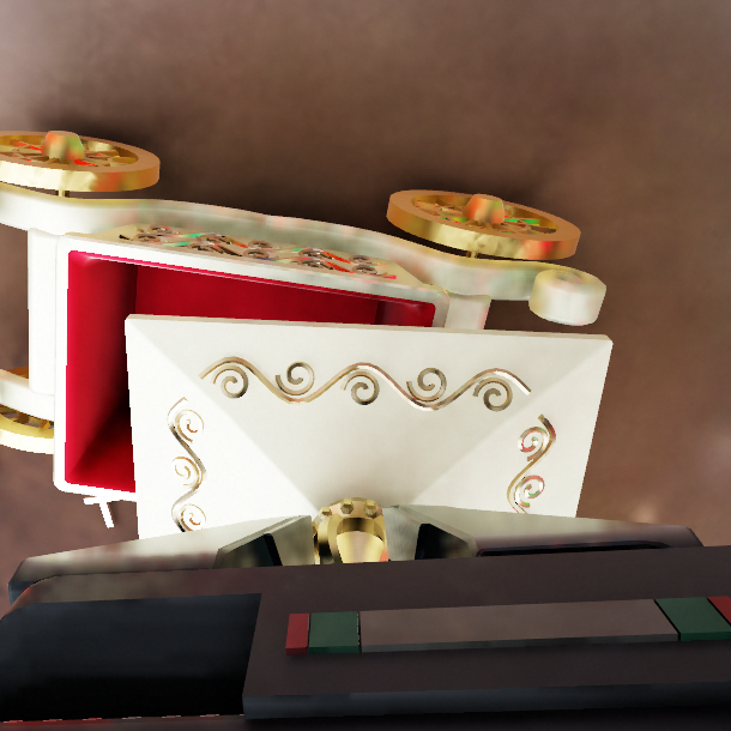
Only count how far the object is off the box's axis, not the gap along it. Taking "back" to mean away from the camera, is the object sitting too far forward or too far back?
too far back
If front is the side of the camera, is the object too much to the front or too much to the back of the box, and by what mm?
Too much to the back, 9 mm.
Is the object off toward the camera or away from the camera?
away from the camera
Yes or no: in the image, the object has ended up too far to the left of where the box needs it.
No
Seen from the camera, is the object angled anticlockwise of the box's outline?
Yes
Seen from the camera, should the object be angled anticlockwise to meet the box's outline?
No
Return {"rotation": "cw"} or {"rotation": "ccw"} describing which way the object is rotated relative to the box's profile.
{"rotation": "ccw"}
